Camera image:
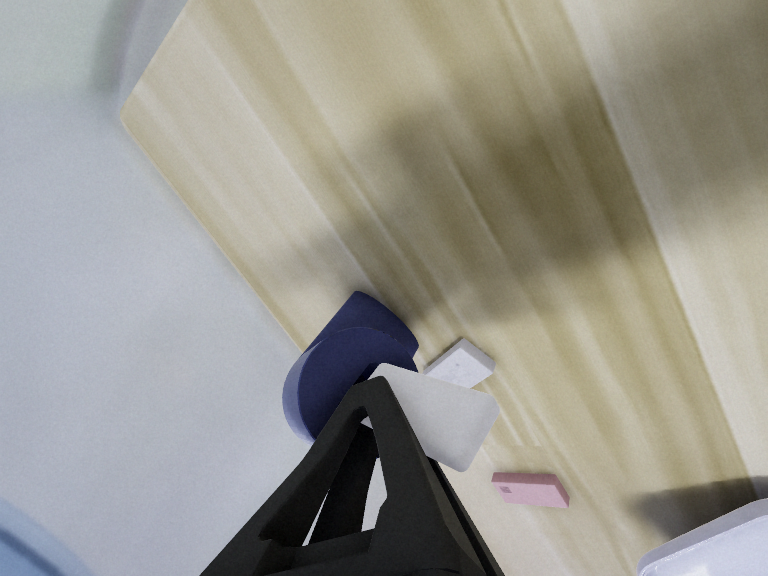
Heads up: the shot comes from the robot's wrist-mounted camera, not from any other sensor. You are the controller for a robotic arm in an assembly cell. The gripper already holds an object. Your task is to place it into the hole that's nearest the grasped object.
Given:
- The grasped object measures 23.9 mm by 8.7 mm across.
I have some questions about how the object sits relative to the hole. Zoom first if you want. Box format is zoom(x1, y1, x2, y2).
zoom(340, 280, 550, 490)
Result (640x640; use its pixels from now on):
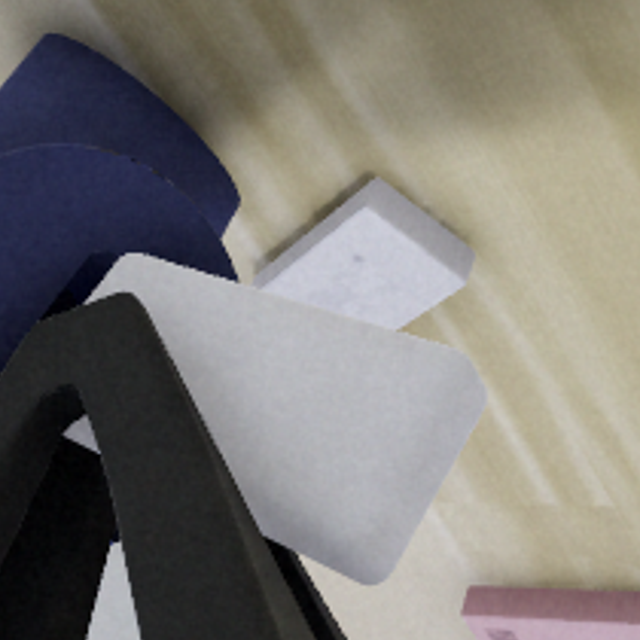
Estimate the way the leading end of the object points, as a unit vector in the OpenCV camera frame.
[-0.66, -0.06, 0.75]
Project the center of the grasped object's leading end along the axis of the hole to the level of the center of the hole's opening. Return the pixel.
(68, 336)
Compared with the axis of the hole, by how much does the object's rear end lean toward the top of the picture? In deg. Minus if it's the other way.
-20
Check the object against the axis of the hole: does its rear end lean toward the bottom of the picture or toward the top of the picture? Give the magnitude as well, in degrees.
20° down
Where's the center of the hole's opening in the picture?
(71, 338)
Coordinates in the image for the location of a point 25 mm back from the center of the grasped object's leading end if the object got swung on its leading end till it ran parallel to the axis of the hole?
(156, 322)
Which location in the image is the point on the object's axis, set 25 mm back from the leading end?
(224, 389)
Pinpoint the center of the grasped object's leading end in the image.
(83, 334)
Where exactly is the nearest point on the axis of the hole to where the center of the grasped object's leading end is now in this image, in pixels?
(86, 336)
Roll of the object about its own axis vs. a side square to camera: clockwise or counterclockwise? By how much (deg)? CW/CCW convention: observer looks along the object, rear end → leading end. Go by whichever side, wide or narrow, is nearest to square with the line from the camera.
23° clockwise
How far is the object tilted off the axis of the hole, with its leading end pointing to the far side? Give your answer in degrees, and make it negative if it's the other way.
-20
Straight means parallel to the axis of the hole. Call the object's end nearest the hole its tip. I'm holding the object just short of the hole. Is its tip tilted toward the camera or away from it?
Toward the camera.
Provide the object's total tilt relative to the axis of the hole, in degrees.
28
